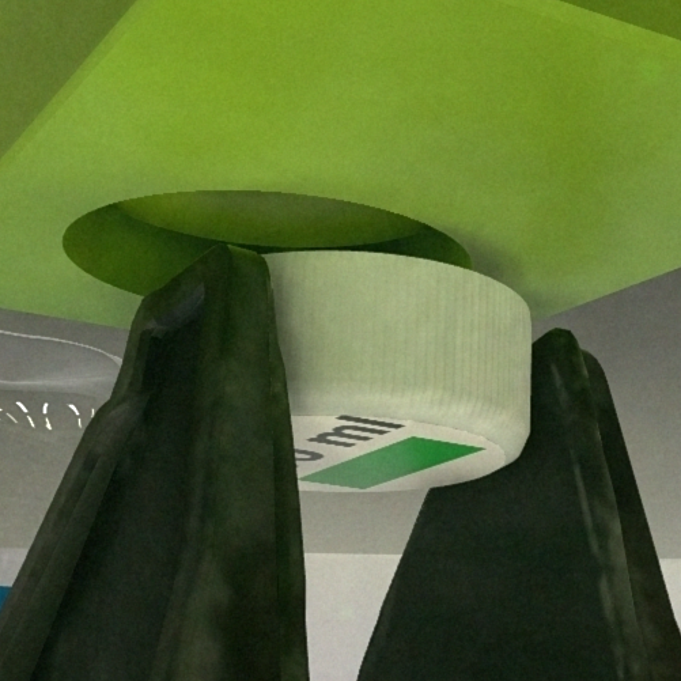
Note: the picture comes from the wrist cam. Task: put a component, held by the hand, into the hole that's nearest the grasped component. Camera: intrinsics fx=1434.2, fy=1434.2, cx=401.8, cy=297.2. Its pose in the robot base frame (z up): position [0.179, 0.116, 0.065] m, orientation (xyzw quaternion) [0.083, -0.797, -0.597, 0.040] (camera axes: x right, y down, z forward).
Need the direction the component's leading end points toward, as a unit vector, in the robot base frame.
[0.01, 0.05, -1.00]

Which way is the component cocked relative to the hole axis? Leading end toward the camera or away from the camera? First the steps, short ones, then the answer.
If it were straight, the component would be seen about 74° from end-on
It's seen about 71° from end-on
Its rear end leans 74 - 71 = 3° toward the camera, so its leading end points away from the camera
So: Away

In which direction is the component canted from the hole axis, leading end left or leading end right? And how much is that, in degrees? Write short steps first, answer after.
Leading end at (342, 318)
10 mm back along its center line: (339, 430)
If it were straight, that would be at (336, 431)
The difference has a component of 2.2 px right
At about 11.78 px/mm, that's 2.2 / 11.78 = 0.2 mm
Its rear end leans asin(0.2 / 10) = 1° that way, so its leading end points left
So: Left, 1°

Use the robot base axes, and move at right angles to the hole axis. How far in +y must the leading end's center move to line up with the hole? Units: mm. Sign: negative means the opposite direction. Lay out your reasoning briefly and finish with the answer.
Move right ≈ -6.6 mm, along [-0.99, -0.10, 0.00]
Move away from the camera ≈ 0.2 mm, along [-0.10, 0.99, 0.00]
y: -6.6 × -0.1 + 0.2 × 0.99 = 0.9 mm
So: +0.9

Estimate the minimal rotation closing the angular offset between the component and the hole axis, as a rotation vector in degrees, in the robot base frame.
[-3, 1, 0]

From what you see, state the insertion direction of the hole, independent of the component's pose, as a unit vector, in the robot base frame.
[0.00, 0.00, -1.00]

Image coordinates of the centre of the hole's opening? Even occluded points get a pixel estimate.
(269, 262)

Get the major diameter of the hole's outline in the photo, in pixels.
411 px

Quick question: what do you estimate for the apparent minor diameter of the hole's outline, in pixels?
125 px

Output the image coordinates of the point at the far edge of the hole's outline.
(270, 317)

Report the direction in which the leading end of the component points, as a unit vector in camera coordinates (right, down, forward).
[0.01, -0.94, 0.33]

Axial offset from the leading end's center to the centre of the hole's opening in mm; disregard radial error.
4.8 mm

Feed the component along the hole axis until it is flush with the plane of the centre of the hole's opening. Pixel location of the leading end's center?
(344, 266)

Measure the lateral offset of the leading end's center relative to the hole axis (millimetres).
6.6 mm
